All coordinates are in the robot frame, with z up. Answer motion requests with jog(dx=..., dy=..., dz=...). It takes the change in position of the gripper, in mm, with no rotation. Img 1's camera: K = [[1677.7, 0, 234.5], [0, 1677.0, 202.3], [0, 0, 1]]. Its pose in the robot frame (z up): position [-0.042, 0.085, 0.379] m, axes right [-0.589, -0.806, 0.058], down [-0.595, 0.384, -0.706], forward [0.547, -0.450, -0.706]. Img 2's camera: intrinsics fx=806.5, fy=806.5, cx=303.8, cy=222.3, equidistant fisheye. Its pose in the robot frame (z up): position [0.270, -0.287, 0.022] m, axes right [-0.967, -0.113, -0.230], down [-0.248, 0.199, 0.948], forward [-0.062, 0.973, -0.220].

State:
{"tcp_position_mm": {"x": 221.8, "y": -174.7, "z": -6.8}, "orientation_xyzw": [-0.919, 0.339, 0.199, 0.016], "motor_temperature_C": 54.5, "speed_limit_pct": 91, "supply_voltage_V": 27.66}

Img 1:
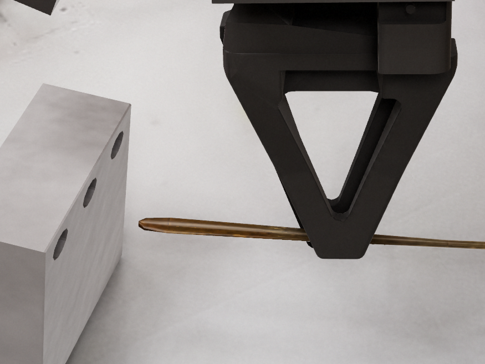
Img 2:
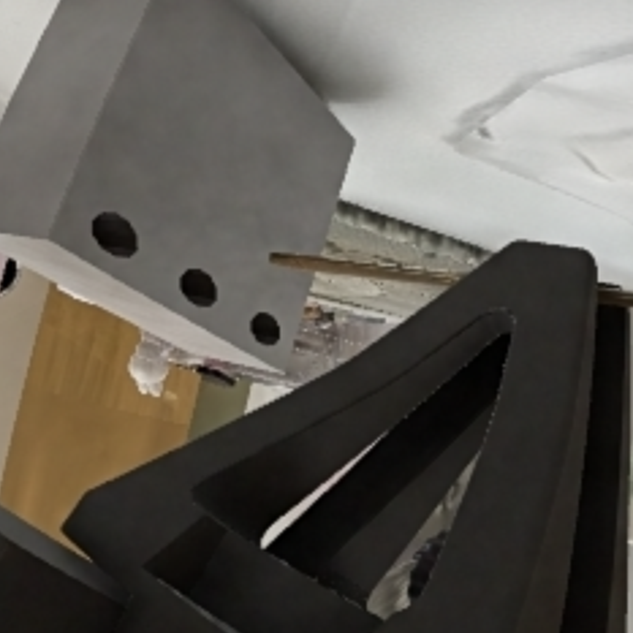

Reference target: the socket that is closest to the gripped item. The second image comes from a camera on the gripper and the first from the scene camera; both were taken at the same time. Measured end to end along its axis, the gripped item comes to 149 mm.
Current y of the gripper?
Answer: -174.7 mm
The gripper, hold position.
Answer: jog(dx=0.0, dy=0.0, dz=0.0)
